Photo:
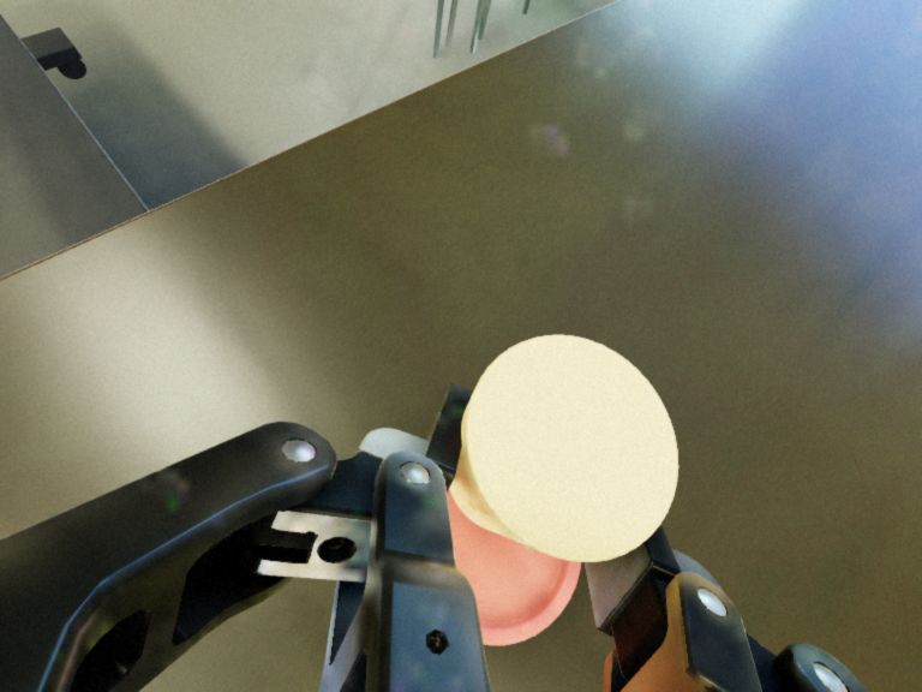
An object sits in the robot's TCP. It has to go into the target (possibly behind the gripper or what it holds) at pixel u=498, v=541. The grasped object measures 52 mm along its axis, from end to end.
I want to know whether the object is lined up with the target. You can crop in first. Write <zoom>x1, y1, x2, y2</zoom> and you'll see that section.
<zoom>300, 192, 800, 692</zoom>
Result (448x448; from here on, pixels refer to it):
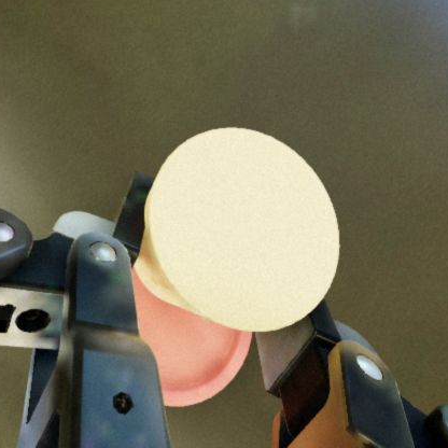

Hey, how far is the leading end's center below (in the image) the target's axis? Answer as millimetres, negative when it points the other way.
-21.2

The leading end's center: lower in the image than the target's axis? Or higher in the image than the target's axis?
higher

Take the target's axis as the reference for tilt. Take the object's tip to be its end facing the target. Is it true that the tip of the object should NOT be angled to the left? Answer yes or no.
yes

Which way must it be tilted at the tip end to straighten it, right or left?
right

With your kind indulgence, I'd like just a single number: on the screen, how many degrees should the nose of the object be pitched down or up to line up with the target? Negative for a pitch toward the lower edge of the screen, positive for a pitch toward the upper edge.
+3°
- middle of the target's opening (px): [178, 312]
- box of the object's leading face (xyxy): [130, 194, 233, 305]
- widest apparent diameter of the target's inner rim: 148 px
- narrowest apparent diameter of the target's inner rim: 131 px
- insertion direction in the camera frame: [-0.16, 0.34, 0.93]
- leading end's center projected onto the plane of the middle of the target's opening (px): [181, 248]
